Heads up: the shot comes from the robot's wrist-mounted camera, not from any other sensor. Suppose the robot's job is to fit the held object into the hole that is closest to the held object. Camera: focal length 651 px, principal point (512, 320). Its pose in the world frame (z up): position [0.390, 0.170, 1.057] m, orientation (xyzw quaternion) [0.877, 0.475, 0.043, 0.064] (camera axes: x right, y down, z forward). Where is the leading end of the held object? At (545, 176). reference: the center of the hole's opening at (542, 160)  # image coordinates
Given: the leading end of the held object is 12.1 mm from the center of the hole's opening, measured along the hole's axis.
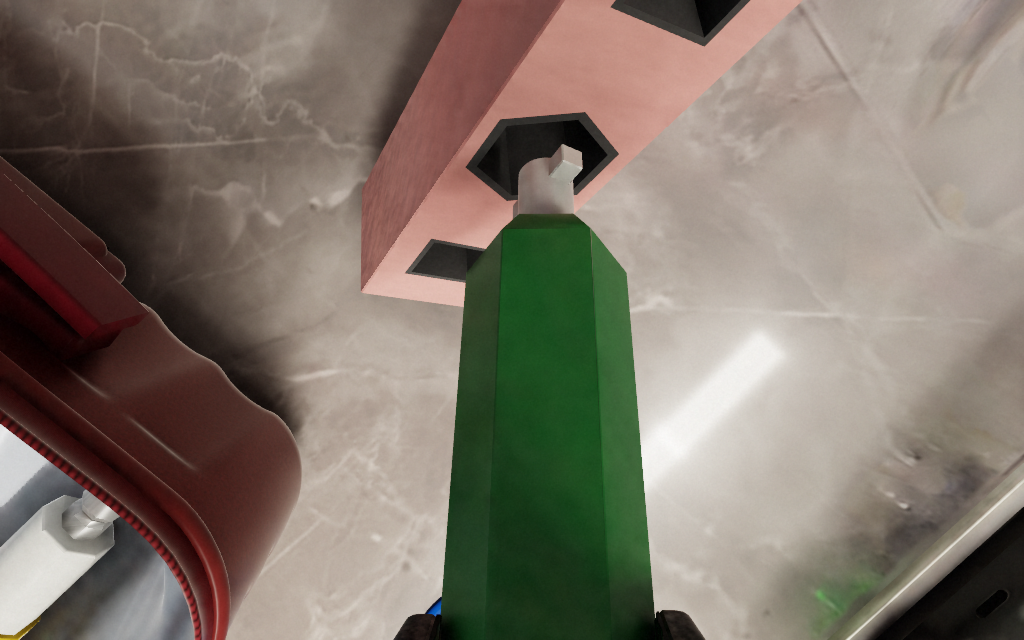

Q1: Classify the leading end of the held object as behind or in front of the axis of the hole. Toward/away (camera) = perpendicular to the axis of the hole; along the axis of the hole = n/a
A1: in front
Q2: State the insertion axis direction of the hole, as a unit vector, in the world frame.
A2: [-0.75, 0.40, -0.52]
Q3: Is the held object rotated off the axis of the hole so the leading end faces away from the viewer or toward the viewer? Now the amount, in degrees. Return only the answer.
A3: 9.3° away
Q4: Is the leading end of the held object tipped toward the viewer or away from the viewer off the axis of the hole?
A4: away
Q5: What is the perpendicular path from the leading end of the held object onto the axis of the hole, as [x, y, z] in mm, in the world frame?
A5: [5.2, -2.1, -9.0]
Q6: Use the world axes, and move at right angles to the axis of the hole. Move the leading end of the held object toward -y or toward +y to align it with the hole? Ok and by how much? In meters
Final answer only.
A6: 0.002 m -y
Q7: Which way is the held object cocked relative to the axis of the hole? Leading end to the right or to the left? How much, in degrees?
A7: 4.9° right
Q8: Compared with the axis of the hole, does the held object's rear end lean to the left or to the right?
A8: left
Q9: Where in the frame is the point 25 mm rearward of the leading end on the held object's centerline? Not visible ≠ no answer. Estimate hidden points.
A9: (545, 267)
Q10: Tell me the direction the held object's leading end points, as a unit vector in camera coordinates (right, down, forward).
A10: [0.02, -0.85, 0.52]
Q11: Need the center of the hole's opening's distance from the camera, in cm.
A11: 16.3 cm
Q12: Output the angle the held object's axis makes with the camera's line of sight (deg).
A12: 46.0
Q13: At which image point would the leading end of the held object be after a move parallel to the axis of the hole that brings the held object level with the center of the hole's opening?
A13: (540, 132)
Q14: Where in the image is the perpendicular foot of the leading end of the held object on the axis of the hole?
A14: (547, 202)
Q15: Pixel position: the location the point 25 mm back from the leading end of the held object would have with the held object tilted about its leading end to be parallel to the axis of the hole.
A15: (557, 277)
